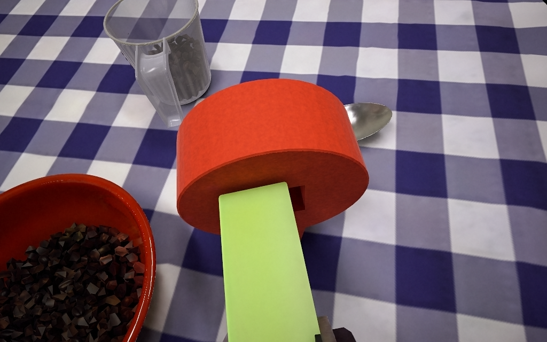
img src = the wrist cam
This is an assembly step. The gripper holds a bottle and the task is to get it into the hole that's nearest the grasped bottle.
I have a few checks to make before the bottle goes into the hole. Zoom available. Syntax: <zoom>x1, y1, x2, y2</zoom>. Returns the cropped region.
<zoom>140, 82, 400, 342</zoom>
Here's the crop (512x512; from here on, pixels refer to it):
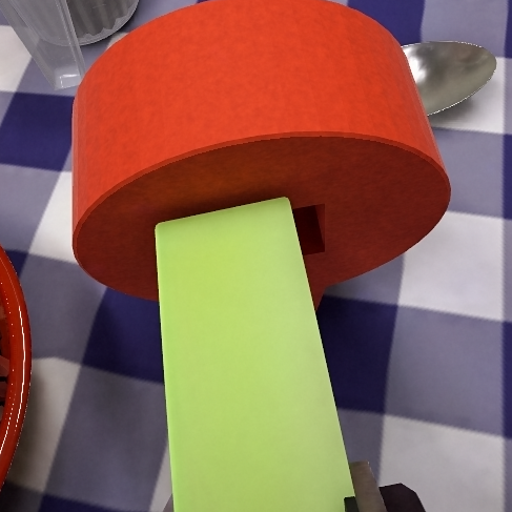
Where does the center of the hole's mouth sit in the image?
(265,240)
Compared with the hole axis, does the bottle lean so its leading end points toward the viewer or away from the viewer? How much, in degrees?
5.4 deg away
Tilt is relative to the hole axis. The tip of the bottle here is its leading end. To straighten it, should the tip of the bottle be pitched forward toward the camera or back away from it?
The tip should be pitched forward toward the camera.
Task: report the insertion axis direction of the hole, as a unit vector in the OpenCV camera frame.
[-0.15, -0.85, 0.50]
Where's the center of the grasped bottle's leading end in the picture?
(231,236)
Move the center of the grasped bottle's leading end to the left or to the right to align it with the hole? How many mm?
8.8 mm right
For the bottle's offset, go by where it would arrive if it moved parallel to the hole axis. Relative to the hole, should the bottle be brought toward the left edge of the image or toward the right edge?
It should be brought toward the right edge.
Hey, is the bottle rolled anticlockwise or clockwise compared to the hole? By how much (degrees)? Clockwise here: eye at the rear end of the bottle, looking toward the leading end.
0.4 deg anticlockwise
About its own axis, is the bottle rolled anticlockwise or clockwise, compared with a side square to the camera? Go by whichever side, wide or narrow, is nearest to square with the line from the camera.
anticlockwise
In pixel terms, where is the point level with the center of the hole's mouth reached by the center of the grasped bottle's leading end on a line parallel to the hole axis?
(230,225)
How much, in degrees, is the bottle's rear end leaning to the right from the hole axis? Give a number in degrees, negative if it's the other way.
+0.8
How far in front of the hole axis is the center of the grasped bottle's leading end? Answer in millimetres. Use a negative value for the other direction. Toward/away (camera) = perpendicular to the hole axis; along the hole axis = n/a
+12.5
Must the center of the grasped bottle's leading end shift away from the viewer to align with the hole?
yes
